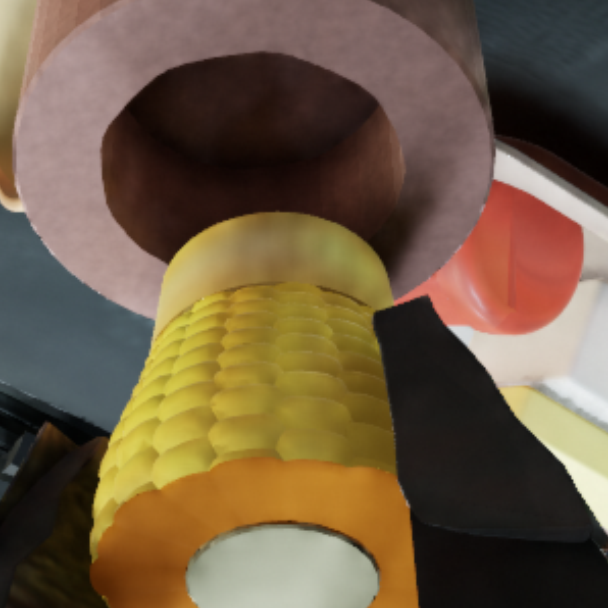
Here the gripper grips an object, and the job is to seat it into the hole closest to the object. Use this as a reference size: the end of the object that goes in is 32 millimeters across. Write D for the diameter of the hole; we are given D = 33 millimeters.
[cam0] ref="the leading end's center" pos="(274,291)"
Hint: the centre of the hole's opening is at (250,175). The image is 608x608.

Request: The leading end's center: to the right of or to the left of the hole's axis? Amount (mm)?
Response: right, 3 mm
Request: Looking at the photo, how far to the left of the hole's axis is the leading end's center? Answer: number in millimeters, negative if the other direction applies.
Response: -3
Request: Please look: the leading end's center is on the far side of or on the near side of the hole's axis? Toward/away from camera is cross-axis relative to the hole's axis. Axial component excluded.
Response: far side
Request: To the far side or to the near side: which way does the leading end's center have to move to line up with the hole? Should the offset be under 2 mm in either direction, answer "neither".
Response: near side
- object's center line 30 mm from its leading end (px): (280,503)
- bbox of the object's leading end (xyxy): [161, 208, 389, 367]
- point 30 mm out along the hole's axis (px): (247,384)
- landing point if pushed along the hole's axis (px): (274,284)
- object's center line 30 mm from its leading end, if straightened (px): (275,502)
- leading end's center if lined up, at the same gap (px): (250,182)
